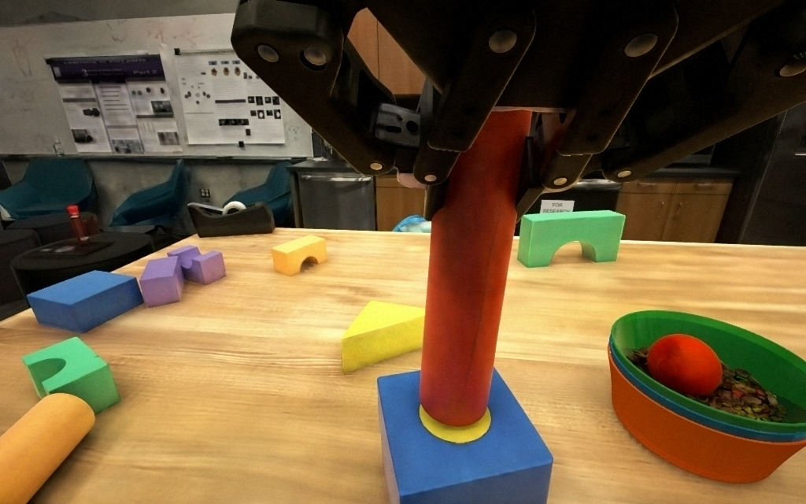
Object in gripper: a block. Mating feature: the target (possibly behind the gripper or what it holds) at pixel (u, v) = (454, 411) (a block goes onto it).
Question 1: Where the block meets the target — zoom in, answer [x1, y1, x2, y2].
[310, 160, 650, 500]
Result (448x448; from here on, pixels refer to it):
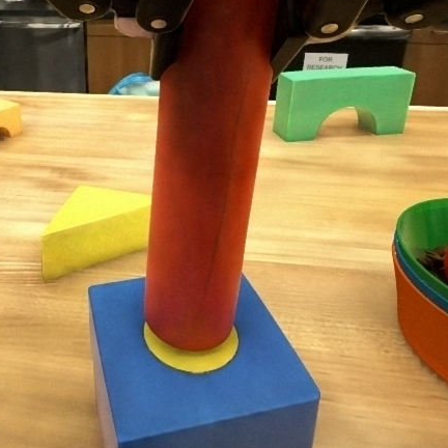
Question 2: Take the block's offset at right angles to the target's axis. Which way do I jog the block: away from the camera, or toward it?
toward
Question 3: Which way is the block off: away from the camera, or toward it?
away
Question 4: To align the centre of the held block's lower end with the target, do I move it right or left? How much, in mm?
1.5 mm right
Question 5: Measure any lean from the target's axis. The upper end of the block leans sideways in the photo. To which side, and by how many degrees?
Right, 3°
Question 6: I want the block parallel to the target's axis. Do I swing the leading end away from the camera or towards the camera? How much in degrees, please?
1° towards
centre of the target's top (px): (190, 331)
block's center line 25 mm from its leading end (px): (193, 268)
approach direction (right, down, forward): [0.02, 0.93, 0.36]
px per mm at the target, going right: 2.5
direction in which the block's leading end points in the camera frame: [-0.04, 0.92, 0.39]
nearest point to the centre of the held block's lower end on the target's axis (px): (190, 326)
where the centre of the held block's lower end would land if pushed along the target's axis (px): (187, 320)
